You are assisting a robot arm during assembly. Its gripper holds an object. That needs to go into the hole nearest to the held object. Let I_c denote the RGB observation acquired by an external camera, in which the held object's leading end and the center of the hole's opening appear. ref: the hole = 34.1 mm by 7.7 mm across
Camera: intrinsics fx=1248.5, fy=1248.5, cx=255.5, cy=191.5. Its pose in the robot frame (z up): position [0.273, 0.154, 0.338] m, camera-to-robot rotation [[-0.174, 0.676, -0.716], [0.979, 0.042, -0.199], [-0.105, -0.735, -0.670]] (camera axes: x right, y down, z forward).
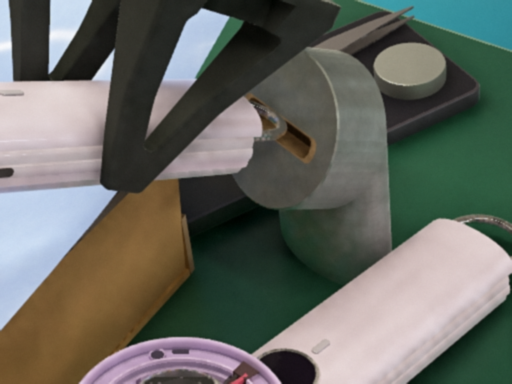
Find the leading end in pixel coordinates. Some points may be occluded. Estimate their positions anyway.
[275, 115]
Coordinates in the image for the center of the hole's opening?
[277, 127]
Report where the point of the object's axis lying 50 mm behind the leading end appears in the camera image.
[161, 120]
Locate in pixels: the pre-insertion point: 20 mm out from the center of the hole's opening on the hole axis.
[233, 125]
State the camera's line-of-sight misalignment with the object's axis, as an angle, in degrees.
45 deg
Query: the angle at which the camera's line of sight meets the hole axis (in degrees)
45 deg
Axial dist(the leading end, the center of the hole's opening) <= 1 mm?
Yes
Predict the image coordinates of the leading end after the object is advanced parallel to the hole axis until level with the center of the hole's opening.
[276, 115]
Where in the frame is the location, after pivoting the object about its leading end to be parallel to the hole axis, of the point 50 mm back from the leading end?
[161, 109]
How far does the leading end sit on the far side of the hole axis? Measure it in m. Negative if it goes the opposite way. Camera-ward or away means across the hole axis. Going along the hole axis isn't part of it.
0.0005
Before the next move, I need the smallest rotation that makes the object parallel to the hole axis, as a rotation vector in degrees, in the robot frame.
[-2, -3, -2]
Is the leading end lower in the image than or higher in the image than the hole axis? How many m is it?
Higher, 0.0040 m
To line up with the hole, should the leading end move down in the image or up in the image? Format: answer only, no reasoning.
Down
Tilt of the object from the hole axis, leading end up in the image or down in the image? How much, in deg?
Up, 4 deg
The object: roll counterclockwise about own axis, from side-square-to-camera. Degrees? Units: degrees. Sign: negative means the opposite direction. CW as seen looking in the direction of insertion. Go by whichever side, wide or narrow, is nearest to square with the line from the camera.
-27
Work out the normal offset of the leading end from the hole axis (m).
0.0041 m
